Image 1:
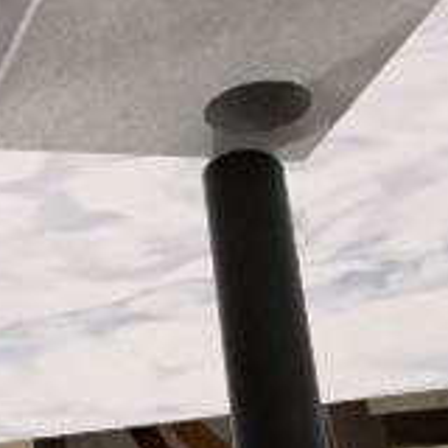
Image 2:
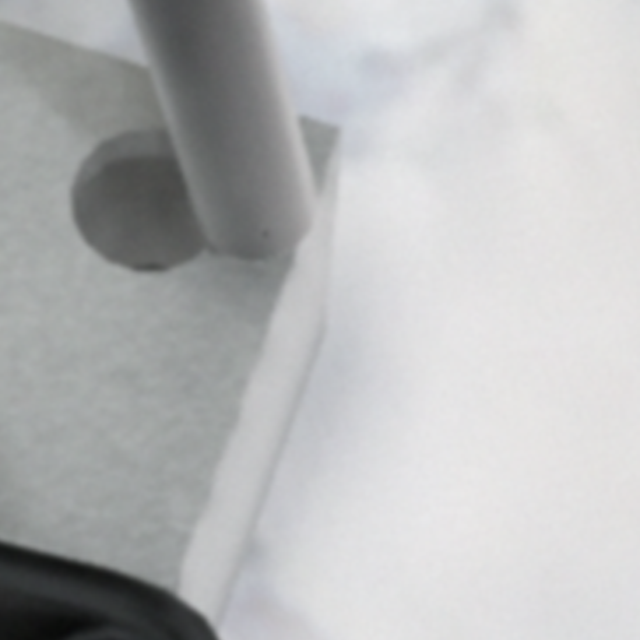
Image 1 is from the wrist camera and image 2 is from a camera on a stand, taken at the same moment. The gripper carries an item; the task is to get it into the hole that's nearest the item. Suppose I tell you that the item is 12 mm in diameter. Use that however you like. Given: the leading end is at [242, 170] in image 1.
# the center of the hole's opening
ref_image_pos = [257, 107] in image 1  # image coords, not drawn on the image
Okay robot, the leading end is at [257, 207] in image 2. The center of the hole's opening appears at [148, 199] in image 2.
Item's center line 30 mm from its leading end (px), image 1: [268, 357]
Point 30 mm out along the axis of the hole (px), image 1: [297, 306]
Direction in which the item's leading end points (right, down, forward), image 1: [-0.02, -0.76, 0.65]
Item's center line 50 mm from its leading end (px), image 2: [204, 27]
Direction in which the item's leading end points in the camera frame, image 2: [0.12, 0.33, 0.94]
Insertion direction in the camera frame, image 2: [0.00, 0.38, 0.92]
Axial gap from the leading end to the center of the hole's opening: 4.2 mm
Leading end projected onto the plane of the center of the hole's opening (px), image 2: [256, 223]
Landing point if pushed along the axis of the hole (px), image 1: [237, 144]
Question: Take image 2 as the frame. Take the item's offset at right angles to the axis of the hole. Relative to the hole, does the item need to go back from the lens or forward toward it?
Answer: Back from the lens, 2.1 mm.
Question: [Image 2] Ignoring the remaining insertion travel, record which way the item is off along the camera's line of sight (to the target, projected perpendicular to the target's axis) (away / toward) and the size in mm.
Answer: Toward, 2.1 mm
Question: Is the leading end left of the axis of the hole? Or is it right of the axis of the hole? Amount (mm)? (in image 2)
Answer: Right, 11.0 mm
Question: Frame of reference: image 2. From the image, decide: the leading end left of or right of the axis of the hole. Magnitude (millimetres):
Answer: Right, 11.0 mm
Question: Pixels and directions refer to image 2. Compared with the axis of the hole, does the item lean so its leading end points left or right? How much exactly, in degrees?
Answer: Right, 7°
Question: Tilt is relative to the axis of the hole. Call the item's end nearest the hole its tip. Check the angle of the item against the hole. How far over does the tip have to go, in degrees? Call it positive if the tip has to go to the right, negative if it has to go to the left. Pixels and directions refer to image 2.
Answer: -7°
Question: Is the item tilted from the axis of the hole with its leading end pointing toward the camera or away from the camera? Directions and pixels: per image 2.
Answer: Away
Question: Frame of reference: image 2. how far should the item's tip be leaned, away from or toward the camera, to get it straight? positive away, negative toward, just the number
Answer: -3°
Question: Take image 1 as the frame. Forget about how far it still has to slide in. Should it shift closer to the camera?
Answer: Yes
